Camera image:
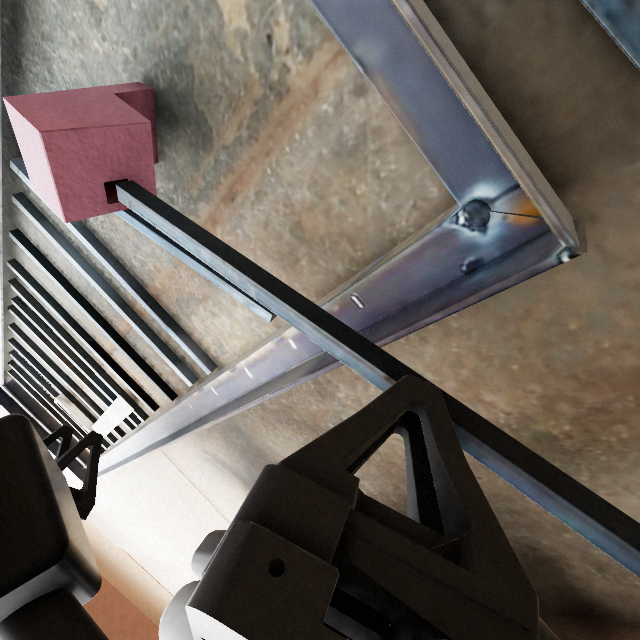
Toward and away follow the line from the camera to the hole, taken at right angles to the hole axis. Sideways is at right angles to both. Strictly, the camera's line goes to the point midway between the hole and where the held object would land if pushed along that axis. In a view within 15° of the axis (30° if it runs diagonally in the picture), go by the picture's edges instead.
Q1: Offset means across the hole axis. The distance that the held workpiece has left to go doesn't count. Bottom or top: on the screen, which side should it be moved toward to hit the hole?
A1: bottom

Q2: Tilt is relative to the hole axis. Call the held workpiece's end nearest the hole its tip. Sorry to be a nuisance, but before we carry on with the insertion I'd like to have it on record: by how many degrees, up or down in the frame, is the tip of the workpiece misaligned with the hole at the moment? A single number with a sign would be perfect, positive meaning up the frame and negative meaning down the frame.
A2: -5°

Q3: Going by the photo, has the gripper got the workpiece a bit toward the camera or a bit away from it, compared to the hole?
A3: A bit toward the camera, 3 mm.
